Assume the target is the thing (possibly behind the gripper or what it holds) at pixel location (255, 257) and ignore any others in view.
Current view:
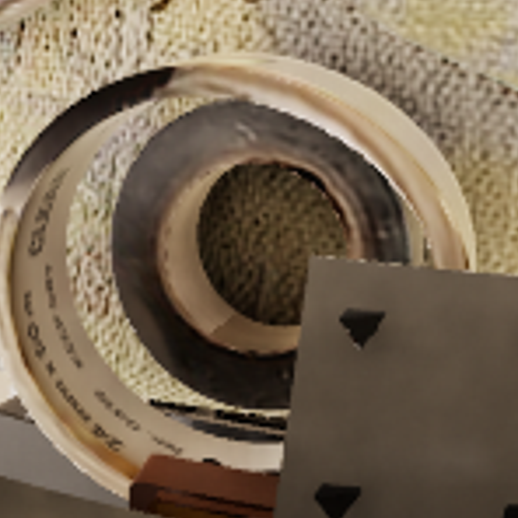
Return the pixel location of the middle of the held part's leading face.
(248, 267)

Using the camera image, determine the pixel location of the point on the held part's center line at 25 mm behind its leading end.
(217, 302)

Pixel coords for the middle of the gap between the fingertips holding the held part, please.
(447, 370)

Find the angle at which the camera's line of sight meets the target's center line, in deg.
16°

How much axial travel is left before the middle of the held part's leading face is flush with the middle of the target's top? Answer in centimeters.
Hard to tell from this far: about 0.1 to 2.4 cm. A closer look would settle it.

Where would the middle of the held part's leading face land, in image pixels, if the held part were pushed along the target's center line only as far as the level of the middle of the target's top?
(257, 261)

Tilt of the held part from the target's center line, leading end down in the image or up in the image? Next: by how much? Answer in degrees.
Up, 6°

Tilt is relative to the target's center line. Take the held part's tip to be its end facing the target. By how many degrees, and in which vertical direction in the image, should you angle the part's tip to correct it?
6° down
